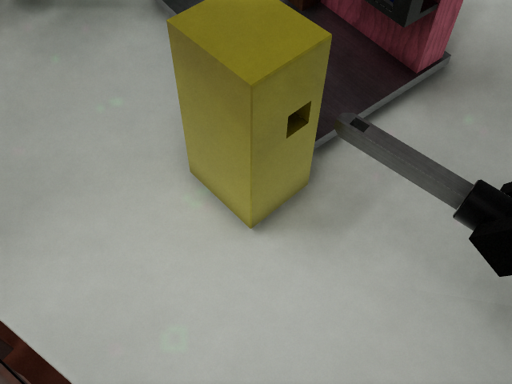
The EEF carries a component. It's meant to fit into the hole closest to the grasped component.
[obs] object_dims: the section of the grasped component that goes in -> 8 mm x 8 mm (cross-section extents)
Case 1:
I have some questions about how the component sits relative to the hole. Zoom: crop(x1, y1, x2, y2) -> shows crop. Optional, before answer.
crop(270, 0, 440, 170)
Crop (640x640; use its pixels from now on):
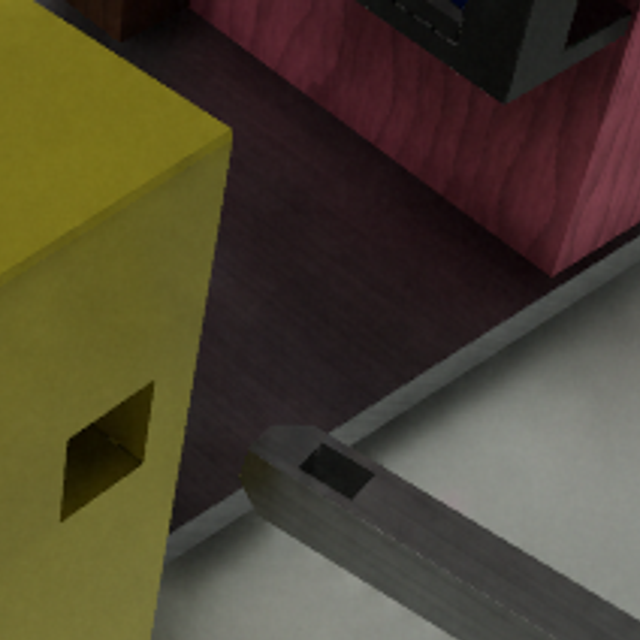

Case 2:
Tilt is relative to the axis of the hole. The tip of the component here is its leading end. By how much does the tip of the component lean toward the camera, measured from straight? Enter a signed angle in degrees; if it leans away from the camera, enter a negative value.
8°

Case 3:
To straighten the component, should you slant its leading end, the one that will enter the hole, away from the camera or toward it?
away

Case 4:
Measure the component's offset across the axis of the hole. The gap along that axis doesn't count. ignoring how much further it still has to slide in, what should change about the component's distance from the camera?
make it closer

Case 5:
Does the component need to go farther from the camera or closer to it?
Closer to the camera, by 2 mm.

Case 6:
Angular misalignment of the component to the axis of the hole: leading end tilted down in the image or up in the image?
down

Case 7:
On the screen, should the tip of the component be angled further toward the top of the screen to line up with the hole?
Yes

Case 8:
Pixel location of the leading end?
(254,451)

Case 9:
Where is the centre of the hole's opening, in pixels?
(106,452)

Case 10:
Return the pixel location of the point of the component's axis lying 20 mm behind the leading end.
(413,549)

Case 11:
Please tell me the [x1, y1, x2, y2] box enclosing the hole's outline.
[59, 378, 155, 523]

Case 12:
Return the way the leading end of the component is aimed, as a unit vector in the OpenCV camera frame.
[-0.78, -0.55, 0.30]

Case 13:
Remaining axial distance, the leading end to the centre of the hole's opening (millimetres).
13 mm

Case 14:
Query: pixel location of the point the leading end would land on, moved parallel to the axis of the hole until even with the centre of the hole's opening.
(167,387)
